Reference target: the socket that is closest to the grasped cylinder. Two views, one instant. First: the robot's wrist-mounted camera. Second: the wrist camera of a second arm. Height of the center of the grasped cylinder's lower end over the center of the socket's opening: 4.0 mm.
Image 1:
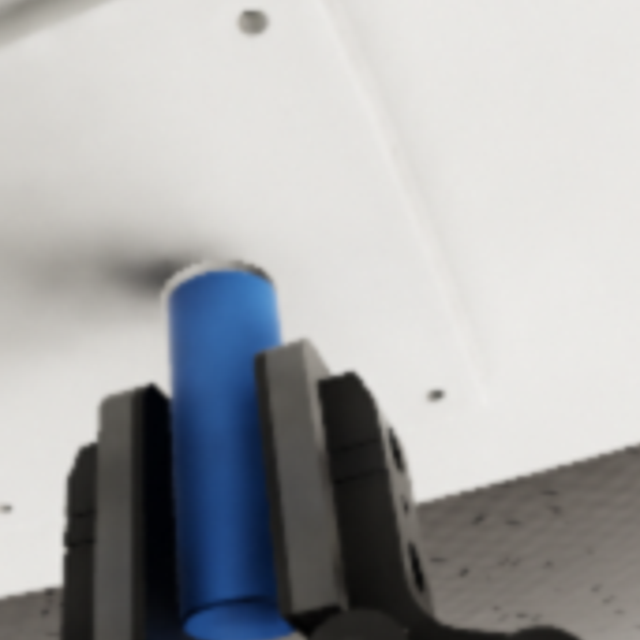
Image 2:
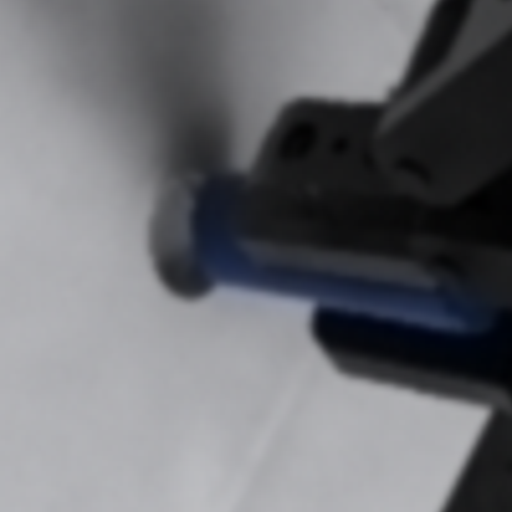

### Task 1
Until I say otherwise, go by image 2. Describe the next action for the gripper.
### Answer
Move the grasped cylinder 1.9 mm down in the image and 3.5 mm towards the camera. Then push it straight in.
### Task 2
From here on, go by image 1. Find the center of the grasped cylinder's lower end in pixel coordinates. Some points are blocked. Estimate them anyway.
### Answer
(222, 302)
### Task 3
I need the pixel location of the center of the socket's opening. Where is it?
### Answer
(218, 297)
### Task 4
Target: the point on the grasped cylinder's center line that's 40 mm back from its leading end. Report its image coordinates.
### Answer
(241, 556)
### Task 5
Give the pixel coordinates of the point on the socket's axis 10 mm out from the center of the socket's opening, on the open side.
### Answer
(222, 351)
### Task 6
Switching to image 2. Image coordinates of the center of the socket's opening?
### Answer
(190, 236)
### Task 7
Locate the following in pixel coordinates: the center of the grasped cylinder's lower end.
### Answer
(226, 227)
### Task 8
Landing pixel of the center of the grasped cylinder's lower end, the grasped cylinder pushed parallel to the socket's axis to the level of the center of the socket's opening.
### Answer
(207, 224)
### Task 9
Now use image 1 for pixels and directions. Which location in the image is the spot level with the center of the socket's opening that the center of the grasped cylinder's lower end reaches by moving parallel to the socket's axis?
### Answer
(220, 281)
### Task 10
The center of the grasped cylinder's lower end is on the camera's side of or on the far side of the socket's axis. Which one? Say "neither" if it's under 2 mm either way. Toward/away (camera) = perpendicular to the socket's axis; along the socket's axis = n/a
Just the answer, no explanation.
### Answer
camera's side
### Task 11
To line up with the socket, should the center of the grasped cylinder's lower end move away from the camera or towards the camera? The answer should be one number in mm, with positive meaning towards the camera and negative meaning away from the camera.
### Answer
-3.9
